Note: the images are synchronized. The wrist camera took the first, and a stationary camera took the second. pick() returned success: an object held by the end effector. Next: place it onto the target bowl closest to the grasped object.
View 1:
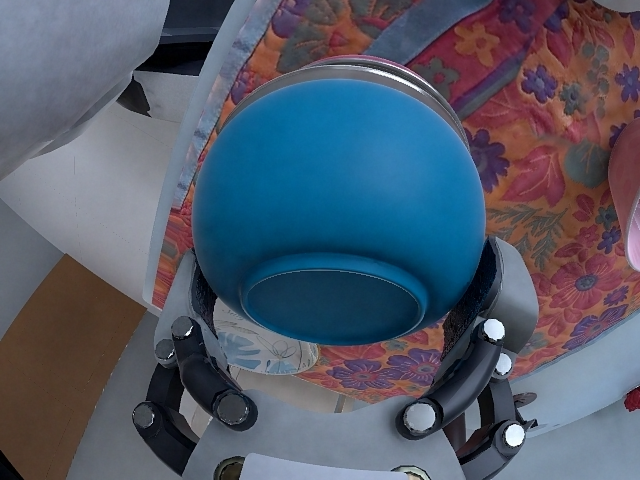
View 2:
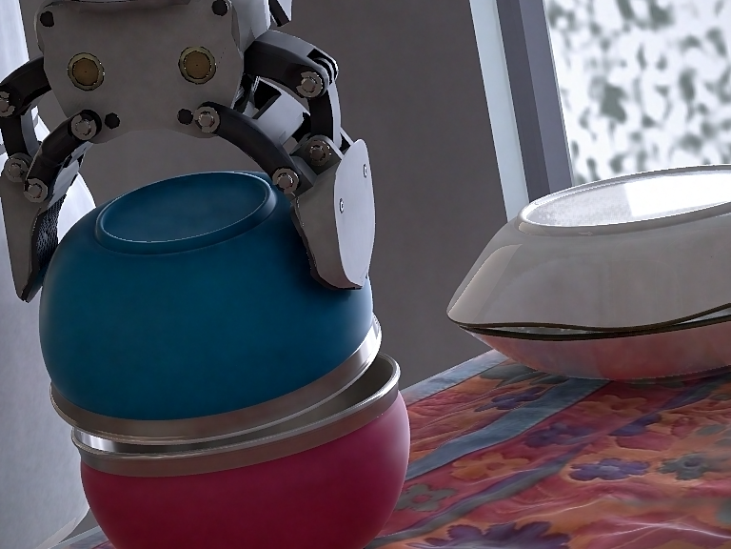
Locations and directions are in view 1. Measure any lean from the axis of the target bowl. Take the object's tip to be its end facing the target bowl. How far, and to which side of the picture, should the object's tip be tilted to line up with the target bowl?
5.1° to the right

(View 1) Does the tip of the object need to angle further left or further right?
Further right

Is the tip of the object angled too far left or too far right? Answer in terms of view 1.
Too far left

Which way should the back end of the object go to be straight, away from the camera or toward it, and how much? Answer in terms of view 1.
Toward the camera, 10.5 degrees.

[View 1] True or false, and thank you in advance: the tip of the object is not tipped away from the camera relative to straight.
True

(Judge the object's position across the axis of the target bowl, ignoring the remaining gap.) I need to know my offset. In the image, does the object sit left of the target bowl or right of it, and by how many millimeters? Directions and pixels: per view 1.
Left of it, 4.9 mm

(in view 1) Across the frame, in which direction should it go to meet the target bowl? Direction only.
right

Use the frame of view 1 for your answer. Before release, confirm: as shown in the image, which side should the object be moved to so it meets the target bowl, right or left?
Right
